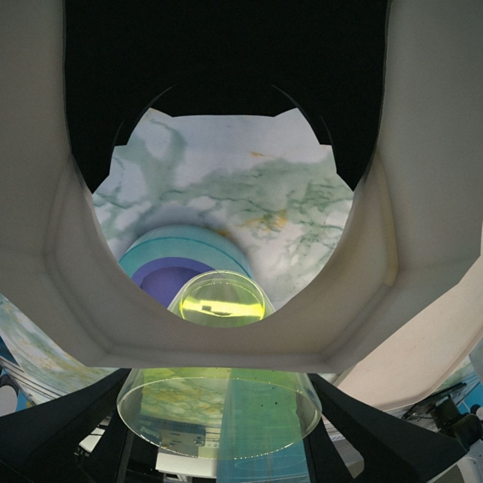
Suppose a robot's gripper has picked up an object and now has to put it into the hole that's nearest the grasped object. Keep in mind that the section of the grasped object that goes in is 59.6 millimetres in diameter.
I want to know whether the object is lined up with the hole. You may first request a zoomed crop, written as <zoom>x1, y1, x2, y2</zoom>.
<zoom>50, 220, 310, 480</zoom>
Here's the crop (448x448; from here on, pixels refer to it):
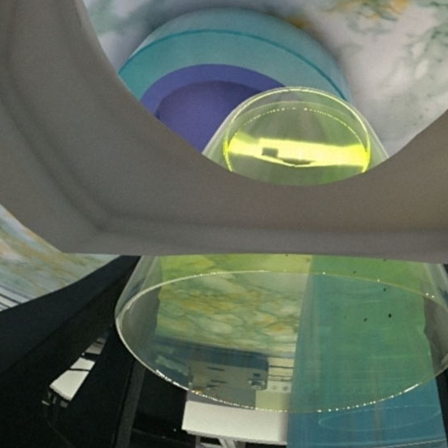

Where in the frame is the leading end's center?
(297, 153)

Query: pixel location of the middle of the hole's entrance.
(227, 152)

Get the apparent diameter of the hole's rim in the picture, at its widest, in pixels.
166 px

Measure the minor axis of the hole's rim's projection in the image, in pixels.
122 px

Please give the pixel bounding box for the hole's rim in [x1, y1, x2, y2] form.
[148, 80, 310, 208]

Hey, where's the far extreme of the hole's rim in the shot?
(222, 205)

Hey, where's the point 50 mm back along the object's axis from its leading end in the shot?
(292, 265)

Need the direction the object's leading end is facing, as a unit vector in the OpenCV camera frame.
[-0.04, -0.34, 0.94]

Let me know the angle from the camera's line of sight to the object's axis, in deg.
36 degrees

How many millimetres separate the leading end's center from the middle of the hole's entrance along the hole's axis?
4.4 mm

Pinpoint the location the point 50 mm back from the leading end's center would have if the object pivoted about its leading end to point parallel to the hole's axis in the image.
(290, 273)

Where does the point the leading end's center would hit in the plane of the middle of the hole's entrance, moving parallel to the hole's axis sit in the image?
(297, 145)

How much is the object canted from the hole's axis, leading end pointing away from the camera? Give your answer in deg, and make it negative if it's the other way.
5

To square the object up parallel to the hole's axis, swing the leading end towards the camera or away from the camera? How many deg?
towards, 5 degrees

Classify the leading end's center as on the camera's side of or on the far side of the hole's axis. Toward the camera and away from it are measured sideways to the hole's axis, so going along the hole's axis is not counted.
camera's side

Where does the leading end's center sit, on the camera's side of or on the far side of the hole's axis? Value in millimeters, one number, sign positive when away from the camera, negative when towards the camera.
-9.3

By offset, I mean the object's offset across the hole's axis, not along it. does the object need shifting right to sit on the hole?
no

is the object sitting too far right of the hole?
yes
